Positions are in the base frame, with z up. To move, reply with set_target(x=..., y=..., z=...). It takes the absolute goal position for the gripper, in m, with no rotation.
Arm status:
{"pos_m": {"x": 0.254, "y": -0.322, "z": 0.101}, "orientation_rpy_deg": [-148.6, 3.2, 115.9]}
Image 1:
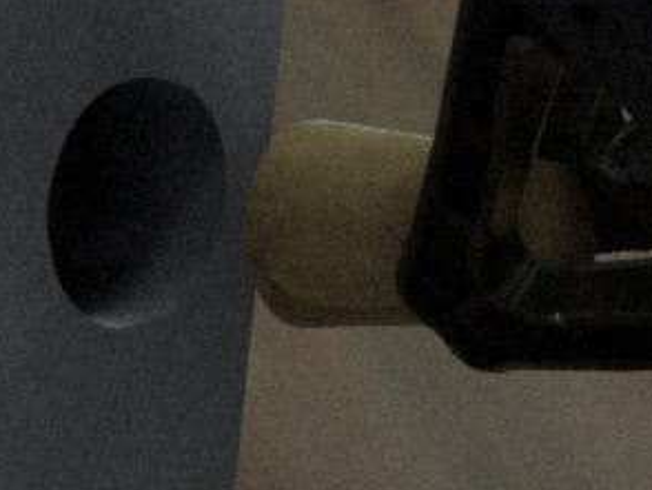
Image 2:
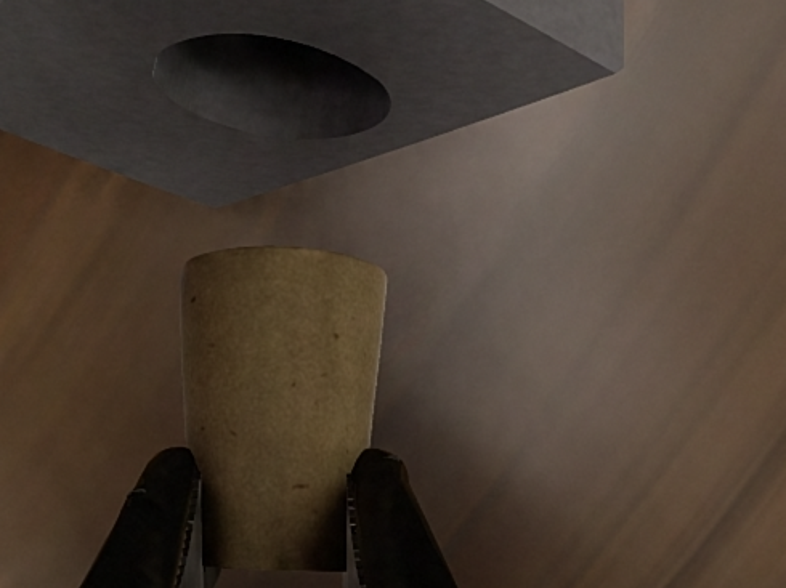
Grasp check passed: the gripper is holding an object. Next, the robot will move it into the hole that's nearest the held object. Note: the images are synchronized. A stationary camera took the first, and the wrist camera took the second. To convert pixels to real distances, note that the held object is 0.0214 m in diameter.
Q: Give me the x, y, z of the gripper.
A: {"x": 0.254, "y": -0.322, "z": 0.101}

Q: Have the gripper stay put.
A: set_target(x=0.254, y=-0.322, z=0.101)
